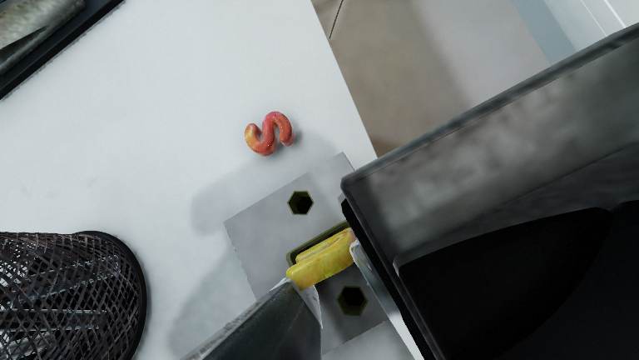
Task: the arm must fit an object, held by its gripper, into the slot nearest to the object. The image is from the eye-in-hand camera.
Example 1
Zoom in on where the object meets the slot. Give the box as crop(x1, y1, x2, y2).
crop(240, 180, 390, 330)
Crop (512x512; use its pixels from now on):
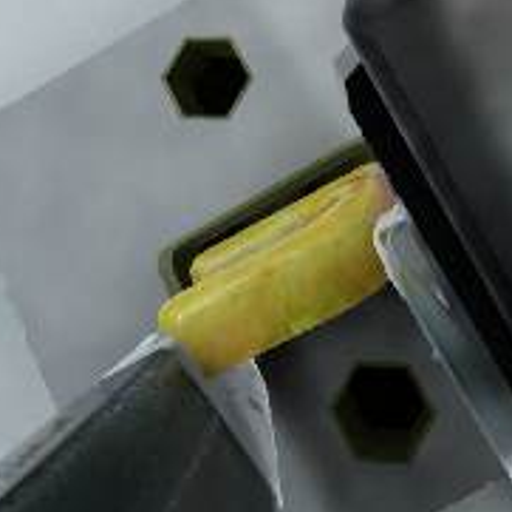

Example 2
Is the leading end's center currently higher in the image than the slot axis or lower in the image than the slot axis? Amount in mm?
0 mm

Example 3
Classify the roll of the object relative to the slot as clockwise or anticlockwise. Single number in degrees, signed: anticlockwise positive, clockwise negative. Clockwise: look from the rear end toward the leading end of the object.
-1.4

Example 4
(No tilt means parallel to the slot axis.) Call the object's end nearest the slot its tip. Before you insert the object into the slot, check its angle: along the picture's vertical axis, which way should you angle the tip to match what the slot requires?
Down

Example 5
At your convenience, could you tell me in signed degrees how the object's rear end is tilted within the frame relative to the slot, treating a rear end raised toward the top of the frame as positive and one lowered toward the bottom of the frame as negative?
-12.5°

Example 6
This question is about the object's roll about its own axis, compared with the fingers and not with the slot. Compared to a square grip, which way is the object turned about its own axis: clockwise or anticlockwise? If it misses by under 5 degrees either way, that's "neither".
neither

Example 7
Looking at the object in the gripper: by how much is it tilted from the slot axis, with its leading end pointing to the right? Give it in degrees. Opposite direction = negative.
-2.5

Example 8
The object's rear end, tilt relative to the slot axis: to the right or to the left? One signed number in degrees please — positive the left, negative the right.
-2.5

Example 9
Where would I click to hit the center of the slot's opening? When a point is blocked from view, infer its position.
(289, 235)

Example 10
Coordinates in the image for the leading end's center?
(301, 233)

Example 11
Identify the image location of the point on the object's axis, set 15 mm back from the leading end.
(285, 275)

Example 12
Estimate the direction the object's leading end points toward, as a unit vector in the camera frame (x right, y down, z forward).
[0.13, -0.01, 0.99]

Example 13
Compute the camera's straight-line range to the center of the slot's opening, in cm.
10.6 cm

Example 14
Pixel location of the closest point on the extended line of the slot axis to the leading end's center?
(287, 236)
